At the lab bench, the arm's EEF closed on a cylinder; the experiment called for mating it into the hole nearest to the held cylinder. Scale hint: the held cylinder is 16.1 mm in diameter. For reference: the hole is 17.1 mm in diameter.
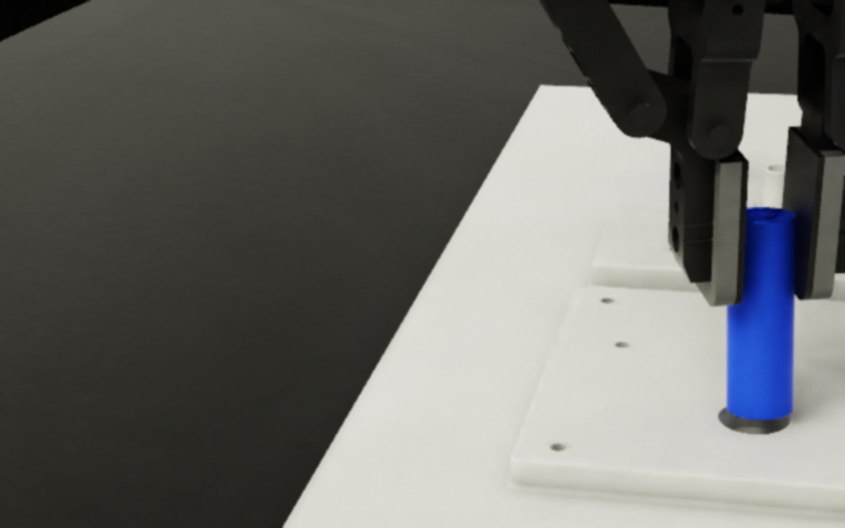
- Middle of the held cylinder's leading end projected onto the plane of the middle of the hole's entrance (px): (759, 415)
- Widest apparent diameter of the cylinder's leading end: 67 px
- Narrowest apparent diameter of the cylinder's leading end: 21 px
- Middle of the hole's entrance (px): (754, 417)
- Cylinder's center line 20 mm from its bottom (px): (760, 331)
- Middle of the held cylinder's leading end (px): (759, 410)

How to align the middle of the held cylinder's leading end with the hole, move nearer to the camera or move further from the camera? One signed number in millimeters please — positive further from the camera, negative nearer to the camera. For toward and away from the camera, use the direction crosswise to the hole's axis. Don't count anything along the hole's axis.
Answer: -1.4

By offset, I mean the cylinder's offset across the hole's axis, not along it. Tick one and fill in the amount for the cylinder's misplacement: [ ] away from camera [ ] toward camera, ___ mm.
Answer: Away from camera, 1.4 mm
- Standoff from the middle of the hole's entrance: 1.5 mm

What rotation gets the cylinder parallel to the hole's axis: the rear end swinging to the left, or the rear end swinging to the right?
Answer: Right

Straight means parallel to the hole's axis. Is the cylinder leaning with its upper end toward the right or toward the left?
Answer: Its upper end is leaning toward the left.

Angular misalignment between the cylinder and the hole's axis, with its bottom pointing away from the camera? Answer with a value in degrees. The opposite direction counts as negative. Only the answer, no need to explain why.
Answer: -7

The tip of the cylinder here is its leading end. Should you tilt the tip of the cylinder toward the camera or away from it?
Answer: away
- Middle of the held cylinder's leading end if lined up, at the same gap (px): (754, 412)
